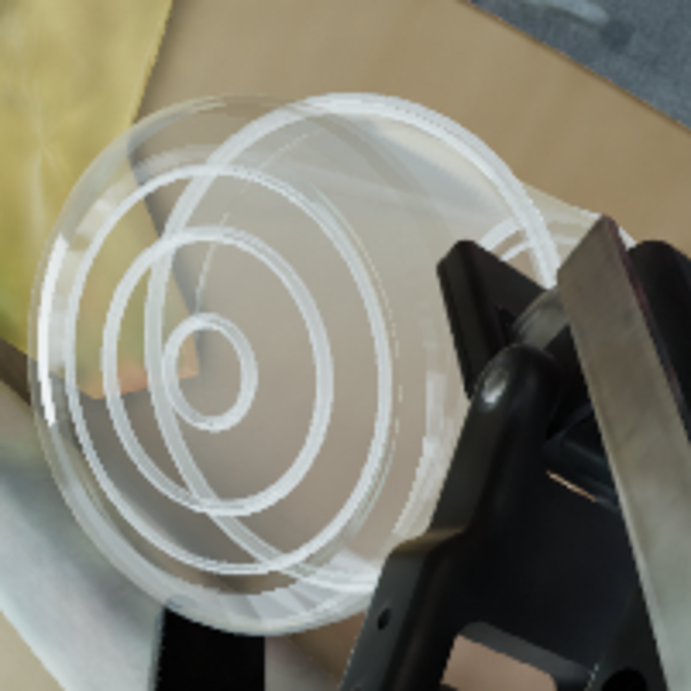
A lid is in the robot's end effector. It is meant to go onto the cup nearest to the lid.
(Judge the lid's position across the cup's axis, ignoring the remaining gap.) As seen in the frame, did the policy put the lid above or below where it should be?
Below
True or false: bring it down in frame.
False
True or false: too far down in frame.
True
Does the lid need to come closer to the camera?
Yes.
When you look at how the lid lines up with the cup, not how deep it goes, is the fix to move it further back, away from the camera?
No
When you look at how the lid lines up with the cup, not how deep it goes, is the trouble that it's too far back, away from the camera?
Yes
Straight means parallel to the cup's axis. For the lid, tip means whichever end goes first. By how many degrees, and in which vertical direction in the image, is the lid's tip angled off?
2° up
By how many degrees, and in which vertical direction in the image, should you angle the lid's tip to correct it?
2° down
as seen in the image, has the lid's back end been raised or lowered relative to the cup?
it's been lowered.
